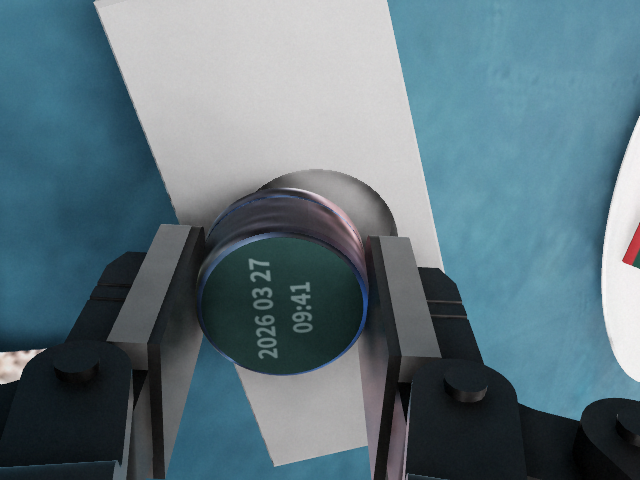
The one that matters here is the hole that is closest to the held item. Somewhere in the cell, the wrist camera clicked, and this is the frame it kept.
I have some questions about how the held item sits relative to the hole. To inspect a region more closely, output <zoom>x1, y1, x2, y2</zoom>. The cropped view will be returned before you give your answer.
<zoom>110, 90, 480, 460</zoom>
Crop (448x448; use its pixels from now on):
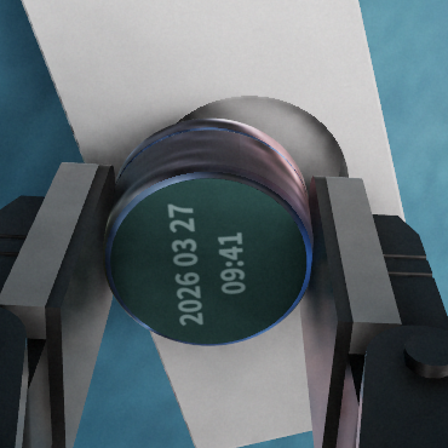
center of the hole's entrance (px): (248, 190)
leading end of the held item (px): (210, 206)
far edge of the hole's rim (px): (250, 275)
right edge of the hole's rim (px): (349, 186)
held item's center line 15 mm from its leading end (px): (209, 262)
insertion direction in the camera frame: [-0.04, -0.46, 0.89]
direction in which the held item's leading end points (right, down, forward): [-0.03, -0.47, 0.88]
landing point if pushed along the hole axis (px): (210, 200)
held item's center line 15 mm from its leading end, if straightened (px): (210, 261)

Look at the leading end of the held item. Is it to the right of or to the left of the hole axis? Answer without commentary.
left

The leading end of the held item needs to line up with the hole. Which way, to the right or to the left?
right

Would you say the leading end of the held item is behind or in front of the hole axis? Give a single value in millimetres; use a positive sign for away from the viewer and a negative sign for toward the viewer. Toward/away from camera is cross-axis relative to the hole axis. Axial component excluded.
1
